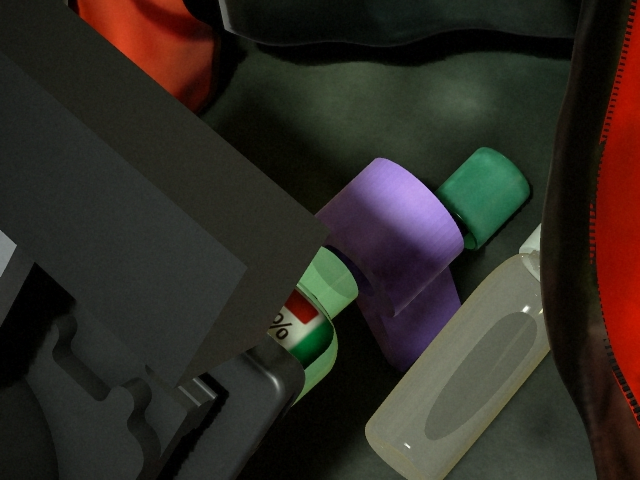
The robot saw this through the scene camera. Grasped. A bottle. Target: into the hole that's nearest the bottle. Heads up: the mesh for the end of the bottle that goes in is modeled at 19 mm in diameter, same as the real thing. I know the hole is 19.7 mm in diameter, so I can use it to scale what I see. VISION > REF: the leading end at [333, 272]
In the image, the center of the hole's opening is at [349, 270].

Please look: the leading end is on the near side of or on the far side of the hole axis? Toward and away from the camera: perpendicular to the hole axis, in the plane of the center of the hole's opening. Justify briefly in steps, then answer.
Leading end at [333, 272], hole at [349, 270]
Gap along the axis ≈ 4.3 mm
Pushed straight in, it lands at [344, 261]
Its miss has a component of 2.8 px to the near side
Scale that way ≈ 0.86 px/mm
Offset = 2.8 / 0.86 = 3.3 mm
Answer: Near side

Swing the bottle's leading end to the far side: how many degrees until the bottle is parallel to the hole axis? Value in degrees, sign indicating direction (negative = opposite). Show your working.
If it were straight, the bottle would be seen about 77° from end-on
It's seen about 68° from end-on
Its rear end leans 77 - 68 = 9° to the near side, so its leading end points to the far side
Answer: -9

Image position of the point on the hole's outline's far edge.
[343, 276]

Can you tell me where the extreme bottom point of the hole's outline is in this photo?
[373, 296]

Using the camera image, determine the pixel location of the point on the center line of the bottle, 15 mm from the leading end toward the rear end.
[295, 305]

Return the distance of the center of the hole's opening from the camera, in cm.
44.1 cm

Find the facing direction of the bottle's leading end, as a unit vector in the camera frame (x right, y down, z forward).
[0.70, -0.60, 0.38]
